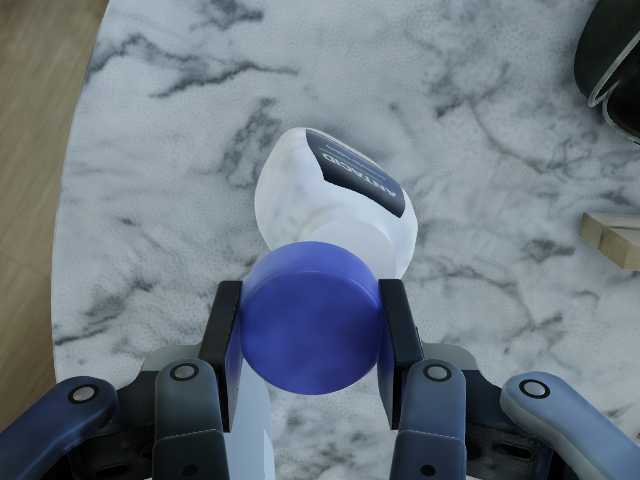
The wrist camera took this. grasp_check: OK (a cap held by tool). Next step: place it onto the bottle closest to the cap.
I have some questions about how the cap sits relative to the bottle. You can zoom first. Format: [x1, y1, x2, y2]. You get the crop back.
[160, 120, 440, 400]
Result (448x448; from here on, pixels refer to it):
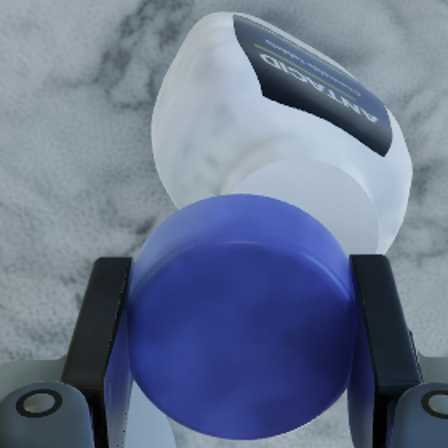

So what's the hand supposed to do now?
Tilt the cap's back end 2° right and 4° towards the camera, pivoting on its leading end. Shift the cap 12 mm right and 7 mm away from the camera. Then push it straight on.
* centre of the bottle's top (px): (298,236)
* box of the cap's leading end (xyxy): [130, 192, 355, 392]
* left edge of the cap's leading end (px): (129,309)
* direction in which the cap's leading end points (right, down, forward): [-0.01, -0.40, 0.92]
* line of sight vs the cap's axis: 30°
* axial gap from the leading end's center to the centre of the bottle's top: 41 mm
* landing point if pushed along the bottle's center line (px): (238,212)
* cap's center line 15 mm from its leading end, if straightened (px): (245,339)
